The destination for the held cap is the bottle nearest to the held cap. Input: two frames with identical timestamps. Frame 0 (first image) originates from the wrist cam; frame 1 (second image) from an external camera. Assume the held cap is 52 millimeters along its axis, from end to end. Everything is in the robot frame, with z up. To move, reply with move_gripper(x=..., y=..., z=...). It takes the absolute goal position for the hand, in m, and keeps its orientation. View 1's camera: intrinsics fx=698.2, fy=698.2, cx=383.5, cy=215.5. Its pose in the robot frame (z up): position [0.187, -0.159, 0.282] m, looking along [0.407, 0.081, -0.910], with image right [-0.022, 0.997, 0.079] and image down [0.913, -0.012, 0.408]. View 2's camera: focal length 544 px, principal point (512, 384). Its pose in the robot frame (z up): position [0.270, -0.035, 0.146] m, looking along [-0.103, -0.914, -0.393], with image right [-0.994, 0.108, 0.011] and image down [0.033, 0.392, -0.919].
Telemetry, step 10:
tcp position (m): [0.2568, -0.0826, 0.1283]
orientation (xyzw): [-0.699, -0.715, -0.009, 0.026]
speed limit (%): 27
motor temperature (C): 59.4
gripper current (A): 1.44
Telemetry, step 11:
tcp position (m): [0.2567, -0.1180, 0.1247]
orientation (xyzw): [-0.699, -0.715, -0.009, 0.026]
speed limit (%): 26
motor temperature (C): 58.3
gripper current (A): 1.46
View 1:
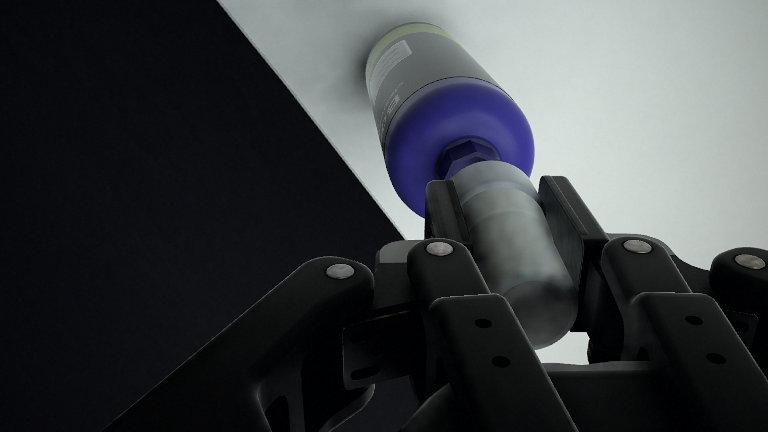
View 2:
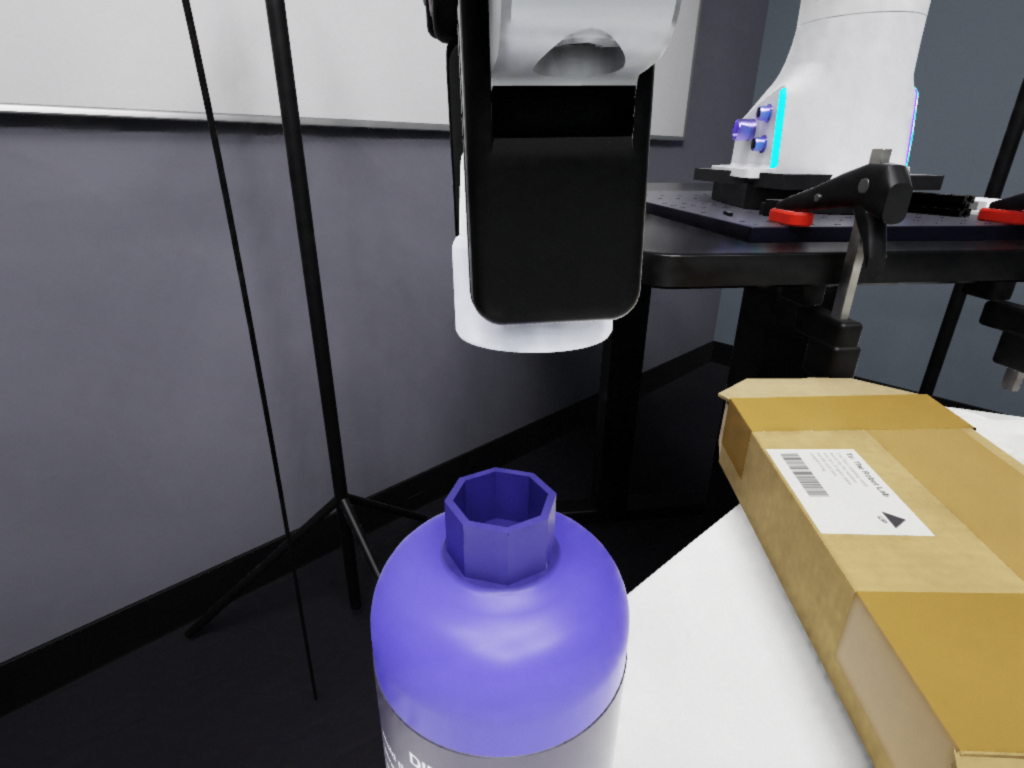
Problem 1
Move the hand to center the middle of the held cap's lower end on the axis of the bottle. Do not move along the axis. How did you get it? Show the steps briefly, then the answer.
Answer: Now at [0.2567, -0.1180, 0.1247]
Move by [0.0054, 0.0031, 0.0000]
x: 0.2567 + 0.0054 = 0.2621
y: -0.1180 + 0.0031 = -0.1149
z: 0.1247 + 0.0000 = 0.1247
Final answer: move_gripper(x=0.2621, y=-0.1149, z=0.1247)
